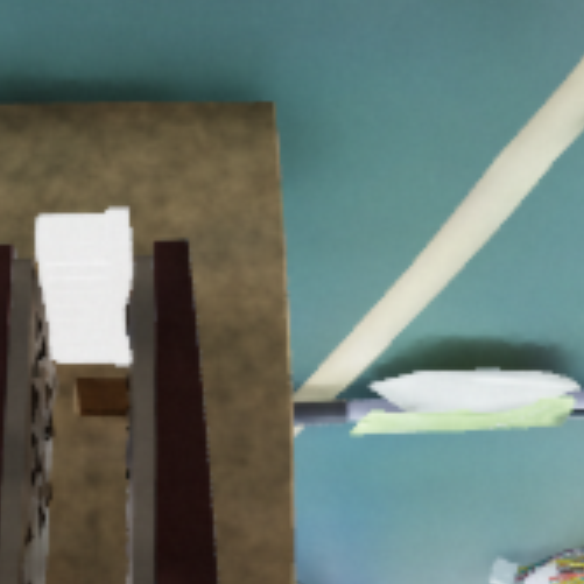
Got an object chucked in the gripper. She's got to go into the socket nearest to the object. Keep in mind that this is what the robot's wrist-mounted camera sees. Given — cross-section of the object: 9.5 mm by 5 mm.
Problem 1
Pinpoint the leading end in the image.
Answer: [93, 349]

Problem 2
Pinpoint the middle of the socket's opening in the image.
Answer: [110, 397]

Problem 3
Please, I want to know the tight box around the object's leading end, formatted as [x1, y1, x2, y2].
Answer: [51, 330, 135, 368]

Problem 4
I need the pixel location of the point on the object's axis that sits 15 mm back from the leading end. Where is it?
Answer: [85, 262]

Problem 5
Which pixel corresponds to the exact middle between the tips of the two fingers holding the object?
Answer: [89, 301]

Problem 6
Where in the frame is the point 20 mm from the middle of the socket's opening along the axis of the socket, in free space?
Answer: [105, 337]

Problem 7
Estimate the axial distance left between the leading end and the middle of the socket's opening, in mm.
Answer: 30.2

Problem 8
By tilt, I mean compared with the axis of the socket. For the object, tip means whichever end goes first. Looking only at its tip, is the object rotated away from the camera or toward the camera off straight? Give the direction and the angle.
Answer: Toward the camera, 12°

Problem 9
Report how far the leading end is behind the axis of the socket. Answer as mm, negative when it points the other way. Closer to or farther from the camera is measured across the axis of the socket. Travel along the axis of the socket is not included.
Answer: -6.1

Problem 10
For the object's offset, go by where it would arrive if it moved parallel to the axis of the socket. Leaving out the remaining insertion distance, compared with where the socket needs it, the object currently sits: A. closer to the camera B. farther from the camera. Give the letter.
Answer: A

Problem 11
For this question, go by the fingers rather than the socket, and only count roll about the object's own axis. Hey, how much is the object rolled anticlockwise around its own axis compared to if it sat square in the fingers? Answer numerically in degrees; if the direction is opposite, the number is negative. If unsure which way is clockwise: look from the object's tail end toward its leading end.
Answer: 1

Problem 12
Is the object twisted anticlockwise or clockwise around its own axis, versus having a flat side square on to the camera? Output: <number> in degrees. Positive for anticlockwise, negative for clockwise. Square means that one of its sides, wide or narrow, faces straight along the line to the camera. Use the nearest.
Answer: -4

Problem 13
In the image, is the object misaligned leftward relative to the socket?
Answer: Yes
